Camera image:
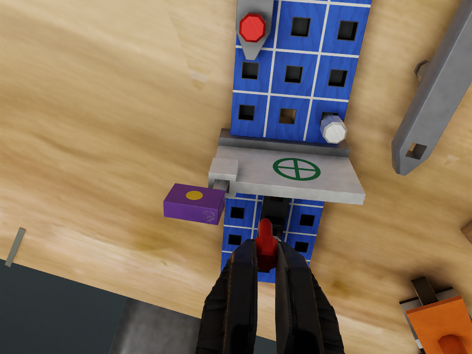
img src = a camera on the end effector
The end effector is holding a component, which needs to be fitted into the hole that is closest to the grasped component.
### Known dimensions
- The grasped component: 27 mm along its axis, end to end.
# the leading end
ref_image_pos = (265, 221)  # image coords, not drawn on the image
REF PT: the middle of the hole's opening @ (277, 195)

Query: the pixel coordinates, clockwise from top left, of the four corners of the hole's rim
(271, 189), (285, 191), (282, 202), (269, 200)
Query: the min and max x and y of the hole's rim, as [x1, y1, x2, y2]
[269, 189, 285, 202]
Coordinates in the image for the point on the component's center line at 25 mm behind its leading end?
(265, 259)
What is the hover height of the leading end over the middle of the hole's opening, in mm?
31.0 mm
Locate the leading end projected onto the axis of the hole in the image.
(279, 229)
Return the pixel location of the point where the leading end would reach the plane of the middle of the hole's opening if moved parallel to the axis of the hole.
(265, 188)
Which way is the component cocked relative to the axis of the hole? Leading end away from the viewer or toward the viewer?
toward
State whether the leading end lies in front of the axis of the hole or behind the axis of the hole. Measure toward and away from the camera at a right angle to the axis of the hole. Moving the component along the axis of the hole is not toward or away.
in front
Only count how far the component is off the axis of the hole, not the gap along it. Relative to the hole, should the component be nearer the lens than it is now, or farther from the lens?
Farther
